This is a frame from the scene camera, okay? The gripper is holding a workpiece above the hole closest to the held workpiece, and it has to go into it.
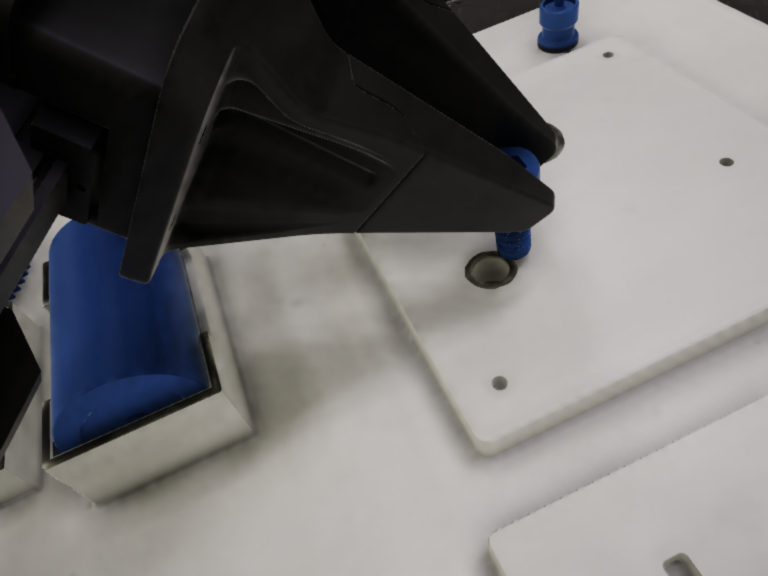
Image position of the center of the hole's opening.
(490, 269)
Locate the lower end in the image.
(513, 247)
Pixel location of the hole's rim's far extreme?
(490, 255)
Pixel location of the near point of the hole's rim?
(491, 283)
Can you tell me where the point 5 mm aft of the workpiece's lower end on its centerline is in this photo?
(512, 234)
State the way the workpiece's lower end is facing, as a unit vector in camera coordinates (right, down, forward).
[0.22, 0.54, 0.81]
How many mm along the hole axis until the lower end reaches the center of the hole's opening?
2.3 mm
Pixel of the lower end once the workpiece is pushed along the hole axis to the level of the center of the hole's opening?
(514, 253)
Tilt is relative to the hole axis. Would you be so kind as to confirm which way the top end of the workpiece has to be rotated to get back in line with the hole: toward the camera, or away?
Away
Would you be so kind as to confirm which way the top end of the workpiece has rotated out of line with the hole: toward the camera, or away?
Toward
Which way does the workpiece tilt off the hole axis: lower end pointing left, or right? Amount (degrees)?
2 deg right
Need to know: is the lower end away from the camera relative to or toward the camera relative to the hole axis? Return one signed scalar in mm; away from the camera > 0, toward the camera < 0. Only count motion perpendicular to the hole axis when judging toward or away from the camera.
4.7
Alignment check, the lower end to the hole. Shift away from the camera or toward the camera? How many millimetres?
4.7 mm toward
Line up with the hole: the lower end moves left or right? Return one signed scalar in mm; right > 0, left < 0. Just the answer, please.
-5.8
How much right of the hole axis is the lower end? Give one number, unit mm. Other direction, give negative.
5.8
